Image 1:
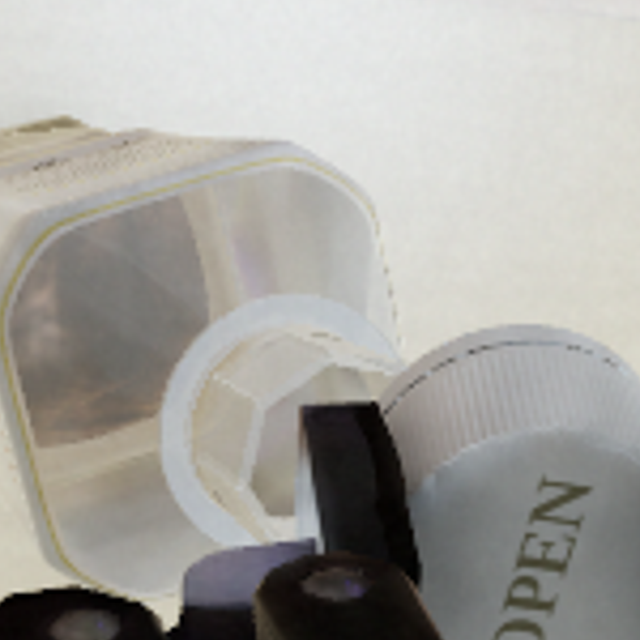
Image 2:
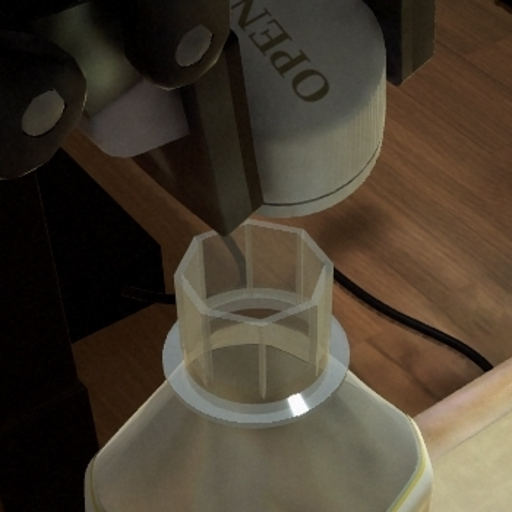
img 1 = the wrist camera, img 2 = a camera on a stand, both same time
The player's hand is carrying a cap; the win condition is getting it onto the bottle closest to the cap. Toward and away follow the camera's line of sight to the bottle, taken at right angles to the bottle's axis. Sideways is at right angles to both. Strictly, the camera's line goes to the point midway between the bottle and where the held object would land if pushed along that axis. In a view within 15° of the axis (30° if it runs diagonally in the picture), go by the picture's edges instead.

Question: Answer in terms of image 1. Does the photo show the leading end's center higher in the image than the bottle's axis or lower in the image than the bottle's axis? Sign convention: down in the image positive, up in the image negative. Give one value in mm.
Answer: -7.8
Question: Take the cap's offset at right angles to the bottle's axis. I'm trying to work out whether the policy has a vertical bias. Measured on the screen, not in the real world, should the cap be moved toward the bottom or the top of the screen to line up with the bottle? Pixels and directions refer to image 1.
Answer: Bottom
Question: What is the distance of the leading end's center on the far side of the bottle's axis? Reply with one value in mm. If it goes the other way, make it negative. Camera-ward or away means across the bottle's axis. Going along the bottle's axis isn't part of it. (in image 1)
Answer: 6.5
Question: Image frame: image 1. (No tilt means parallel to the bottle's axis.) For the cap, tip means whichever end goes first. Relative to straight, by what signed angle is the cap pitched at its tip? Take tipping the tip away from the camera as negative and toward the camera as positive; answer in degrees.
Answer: -6.9°
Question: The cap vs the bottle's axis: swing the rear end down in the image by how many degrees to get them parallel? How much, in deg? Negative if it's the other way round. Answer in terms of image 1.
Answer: -21.3
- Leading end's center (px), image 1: [507, 464]
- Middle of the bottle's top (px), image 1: [345, 462]
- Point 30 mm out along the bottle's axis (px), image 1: [456, 527]
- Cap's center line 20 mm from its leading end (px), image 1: [538, 566]
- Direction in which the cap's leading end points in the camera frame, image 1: [0.02, -0.53, 0.84]
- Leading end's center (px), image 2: [283, 129]
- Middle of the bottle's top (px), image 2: [254, 269]
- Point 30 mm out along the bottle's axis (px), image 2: [250, 114]
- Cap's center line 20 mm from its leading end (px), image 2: [278, 51]
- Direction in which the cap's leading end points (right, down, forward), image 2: [-0.02, 0.36, 0.93]
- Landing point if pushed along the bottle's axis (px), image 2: [283, 232]
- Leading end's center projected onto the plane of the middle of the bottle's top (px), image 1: [425, 425]
